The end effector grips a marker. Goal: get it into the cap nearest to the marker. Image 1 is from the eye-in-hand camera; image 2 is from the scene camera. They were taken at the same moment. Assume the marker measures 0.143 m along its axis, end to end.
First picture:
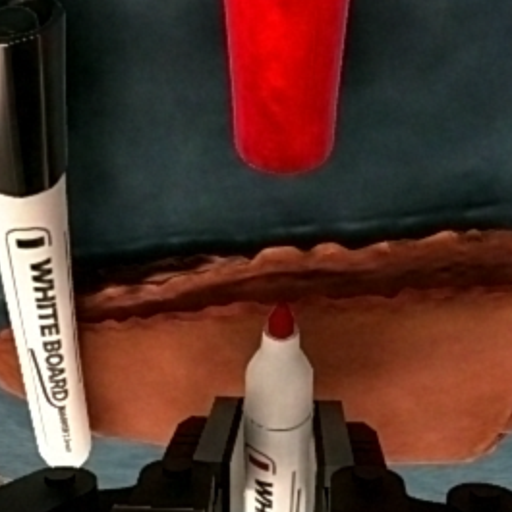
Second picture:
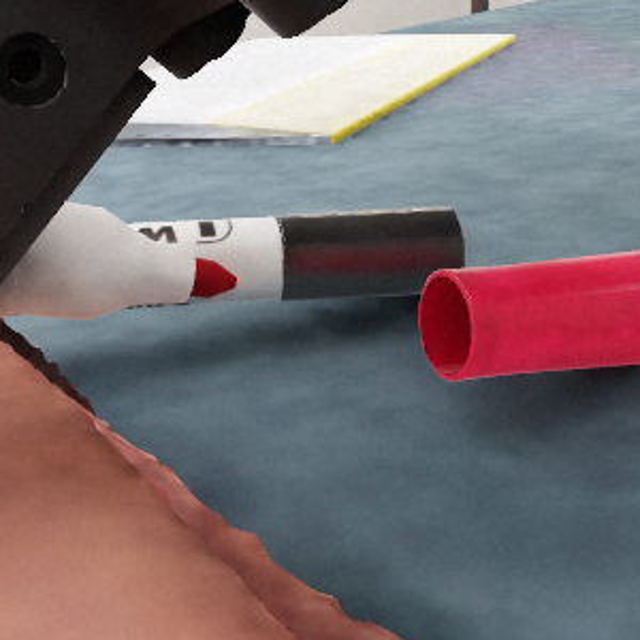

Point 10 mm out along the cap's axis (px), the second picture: [375, 331]
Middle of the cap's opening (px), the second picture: [444, 325]
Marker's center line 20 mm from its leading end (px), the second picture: [67, 260]
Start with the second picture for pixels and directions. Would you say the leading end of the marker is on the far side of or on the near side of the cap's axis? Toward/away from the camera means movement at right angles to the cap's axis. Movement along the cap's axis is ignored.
Near side
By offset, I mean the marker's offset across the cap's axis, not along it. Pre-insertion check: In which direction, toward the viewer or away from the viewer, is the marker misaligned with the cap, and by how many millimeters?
Toward the viewer, 3.0 mm
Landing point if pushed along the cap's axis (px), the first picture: [284, 177]
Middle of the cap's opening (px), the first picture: [284, 143]
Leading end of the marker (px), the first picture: [282, 304]
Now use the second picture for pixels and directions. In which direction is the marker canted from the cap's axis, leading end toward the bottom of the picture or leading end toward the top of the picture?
Down
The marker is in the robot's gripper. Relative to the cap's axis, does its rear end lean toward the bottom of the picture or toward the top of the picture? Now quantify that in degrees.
Up, 11°
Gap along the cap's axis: 29.3 mm
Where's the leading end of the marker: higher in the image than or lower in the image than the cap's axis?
Higher
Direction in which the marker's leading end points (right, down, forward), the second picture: [0.92, 0.14, 0.35]
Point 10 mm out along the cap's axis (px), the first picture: [283, 191]
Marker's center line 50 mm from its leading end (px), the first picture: [275, 476]
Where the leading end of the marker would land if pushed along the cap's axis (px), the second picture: [450, 266]
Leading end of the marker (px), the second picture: [234, 282]
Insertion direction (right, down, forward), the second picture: [0.95, -0.05, 0.32]
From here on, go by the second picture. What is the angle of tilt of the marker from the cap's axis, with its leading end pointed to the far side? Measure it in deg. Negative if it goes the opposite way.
3
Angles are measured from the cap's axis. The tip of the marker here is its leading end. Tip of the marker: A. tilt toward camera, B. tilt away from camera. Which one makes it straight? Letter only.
A
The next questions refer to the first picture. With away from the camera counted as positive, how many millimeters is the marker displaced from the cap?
-8.1 mm
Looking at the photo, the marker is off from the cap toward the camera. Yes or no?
Yes
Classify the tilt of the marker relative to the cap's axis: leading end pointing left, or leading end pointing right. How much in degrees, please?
Right, 1°
